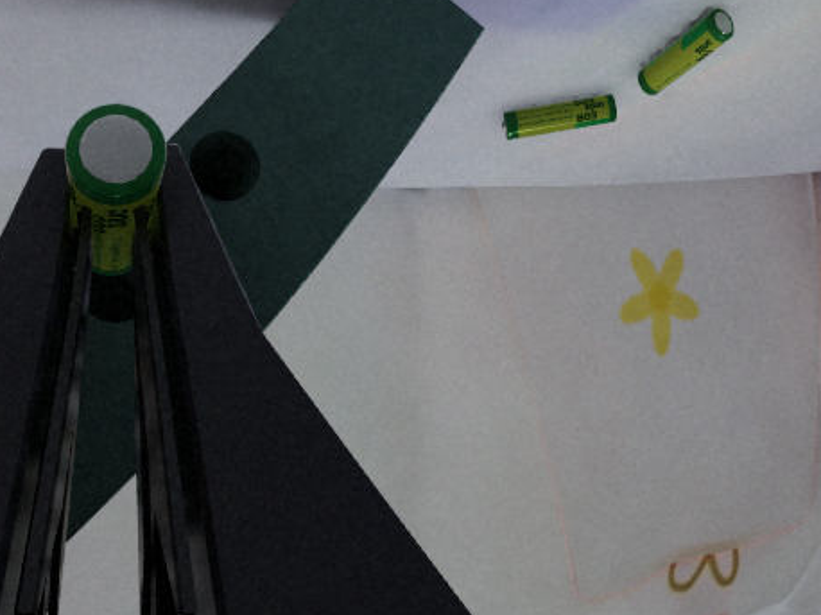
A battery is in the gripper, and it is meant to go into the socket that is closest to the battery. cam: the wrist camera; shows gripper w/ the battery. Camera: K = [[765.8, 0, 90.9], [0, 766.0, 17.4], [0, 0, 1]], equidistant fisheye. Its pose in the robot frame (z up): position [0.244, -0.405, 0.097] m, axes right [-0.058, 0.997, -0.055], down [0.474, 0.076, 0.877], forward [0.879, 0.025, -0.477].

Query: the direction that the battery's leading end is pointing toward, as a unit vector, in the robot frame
[1.00, 0.07, 0.02]
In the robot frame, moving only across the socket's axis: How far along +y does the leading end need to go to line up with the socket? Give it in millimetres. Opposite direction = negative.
1.9
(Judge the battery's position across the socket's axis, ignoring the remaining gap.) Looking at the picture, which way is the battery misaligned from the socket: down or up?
Up
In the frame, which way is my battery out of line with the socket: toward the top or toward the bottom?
top
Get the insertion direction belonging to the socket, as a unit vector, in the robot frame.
[1.00, 0.00, 0.00]
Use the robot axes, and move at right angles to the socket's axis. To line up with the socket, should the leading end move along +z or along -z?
+z
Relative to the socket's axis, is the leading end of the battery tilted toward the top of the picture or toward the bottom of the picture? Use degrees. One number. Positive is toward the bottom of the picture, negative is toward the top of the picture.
1
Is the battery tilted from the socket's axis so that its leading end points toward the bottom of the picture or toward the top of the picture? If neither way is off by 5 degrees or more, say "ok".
ok
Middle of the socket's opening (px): (115, 283)
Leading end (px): (110, 244)
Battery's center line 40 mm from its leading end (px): (115, 159)
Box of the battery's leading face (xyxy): [77, 213, 144, 277]
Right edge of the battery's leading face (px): (144, 244)
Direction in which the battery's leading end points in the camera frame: [0.01, 0.50, 0.87]
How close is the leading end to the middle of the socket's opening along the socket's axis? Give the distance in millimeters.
Unclear from nearly end-on: about 7 to 20 mm. A look from the side would help.
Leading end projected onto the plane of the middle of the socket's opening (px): (105, 258)
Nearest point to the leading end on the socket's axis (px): (121, 273)
